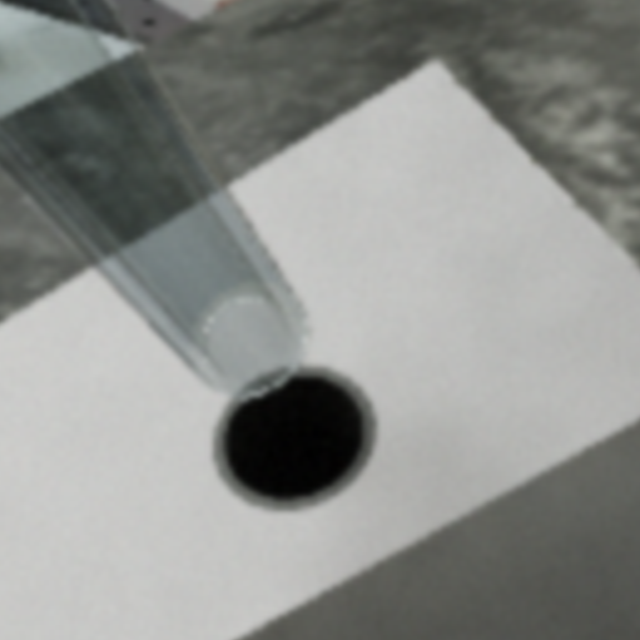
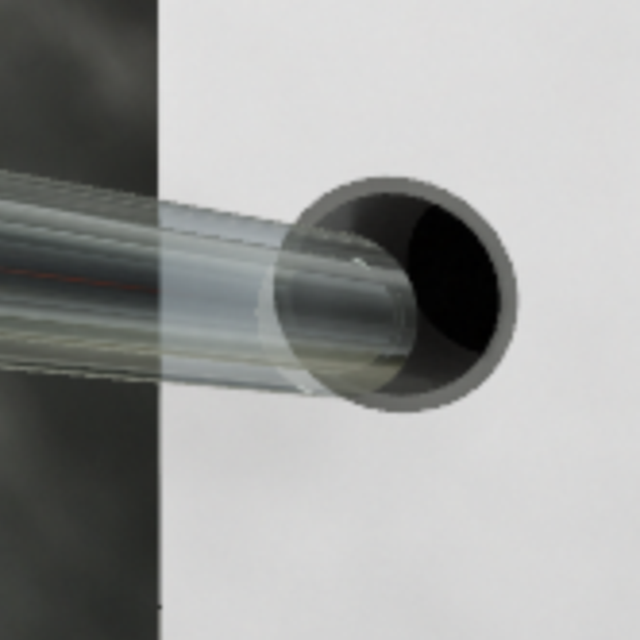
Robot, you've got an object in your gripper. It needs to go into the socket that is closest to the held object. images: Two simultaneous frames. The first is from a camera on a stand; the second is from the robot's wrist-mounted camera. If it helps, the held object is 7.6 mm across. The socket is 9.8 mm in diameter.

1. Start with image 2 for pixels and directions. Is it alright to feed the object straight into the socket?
Not yet. Tilt the object's back end 10 deg right and 6 deg down in the image, pivoting on its leading end. Then guide it straight in.
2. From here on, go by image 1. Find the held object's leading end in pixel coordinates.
(250, 340)
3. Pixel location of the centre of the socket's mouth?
(292, 435)
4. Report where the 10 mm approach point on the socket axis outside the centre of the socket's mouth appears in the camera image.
(254, 362)
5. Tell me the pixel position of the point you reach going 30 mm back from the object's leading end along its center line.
(44, 78)
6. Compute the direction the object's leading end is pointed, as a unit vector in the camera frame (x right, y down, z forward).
[0.42, 0.28, 0.87]
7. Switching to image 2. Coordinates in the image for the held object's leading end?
(337, 315)
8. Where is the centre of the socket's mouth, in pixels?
(393, 294)
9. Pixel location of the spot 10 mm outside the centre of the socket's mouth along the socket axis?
(348, 305)
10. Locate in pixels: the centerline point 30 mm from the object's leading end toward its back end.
(31, 273)
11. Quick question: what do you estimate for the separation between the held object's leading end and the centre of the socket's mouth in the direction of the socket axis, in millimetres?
12.3 mm
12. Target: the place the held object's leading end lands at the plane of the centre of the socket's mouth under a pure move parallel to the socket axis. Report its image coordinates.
(393, 300)
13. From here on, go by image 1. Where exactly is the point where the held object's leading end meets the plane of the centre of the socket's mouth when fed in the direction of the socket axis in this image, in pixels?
(296, 433)
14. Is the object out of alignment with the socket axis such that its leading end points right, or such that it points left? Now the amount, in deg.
Right, 5 deg
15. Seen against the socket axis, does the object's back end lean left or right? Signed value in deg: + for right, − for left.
-5
